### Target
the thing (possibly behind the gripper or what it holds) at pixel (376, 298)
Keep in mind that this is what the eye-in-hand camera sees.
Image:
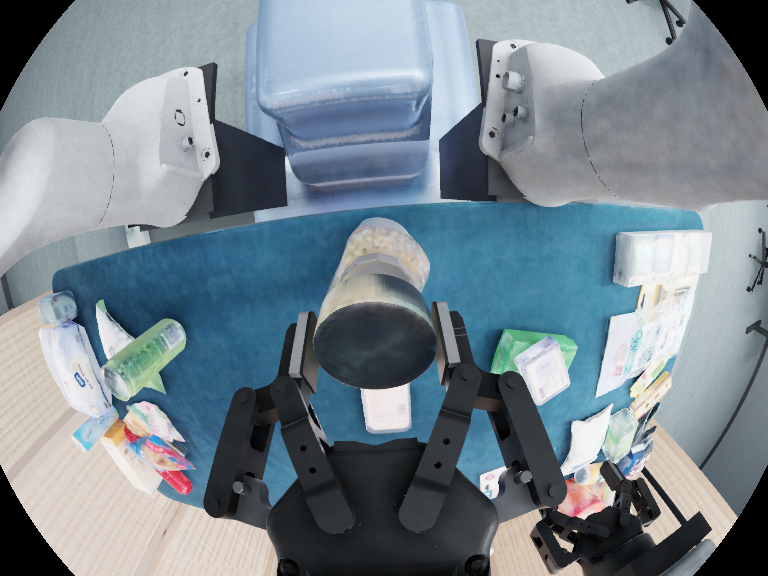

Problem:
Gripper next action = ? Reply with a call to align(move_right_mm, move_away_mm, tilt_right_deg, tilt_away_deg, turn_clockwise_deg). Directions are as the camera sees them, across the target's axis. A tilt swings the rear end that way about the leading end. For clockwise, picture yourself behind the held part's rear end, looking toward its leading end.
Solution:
align(0.4, 0.5, -2, -14, 0)
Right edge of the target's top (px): [416, 299]
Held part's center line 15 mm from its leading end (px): [374, 339]
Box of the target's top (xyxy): [336, 258, 416, 334]
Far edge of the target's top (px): [375, 334]
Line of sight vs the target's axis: 20 degrees
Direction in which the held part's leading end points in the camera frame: [-0.03, -0.54, 0.84]
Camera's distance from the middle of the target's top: 19.6 cm
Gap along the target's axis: 38.4 mm
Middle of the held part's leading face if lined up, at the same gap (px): [375, 322]
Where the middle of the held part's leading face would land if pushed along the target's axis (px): [375, 297]
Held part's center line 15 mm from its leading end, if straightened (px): [374, 333]
